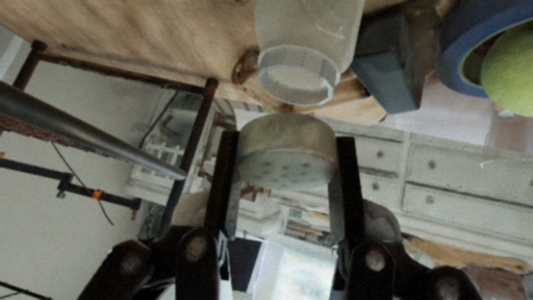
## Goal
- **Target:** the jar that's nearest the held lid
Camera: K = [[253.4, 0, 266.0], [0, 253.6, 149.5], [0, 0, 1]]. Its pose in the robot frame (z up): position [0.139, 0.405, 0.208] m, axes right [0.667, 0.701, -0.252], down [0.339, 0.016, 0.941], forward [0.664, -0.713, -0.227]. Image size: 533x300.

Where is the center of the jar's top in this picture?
(293, 88)
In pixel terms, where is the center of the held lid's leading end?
(285, 140)
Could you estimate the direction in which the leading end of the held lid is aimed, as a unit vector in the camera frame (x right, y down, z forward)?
[0.06, -0.86, 0.50]
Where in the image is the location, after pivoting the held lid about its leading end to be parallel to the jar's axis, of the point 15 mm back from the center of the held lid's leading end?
(277, 174)
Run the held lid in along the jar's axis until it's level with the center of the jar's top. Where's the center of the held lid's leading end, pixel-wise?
(298, 89)
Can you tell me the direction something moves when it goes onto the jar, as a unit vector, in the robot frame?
[0.00, 0.00, -1.00]
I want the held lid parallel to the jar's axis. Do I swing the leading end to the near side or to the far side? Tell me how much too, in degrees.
near side, 16.9°
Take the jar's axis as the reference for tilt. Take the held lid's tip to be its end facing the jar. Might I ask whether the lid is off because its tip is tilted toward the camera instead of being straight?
No
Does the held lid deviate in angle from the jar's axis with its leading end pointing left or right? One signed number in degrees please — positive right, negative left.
-10.7
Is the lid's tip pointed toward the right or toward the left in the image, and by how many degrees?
Toward the left, 10.7°
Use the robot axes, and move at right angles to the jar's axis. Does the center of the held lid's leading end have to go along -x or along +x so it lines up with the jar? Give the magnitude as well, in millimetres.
-x, 1.2 mm
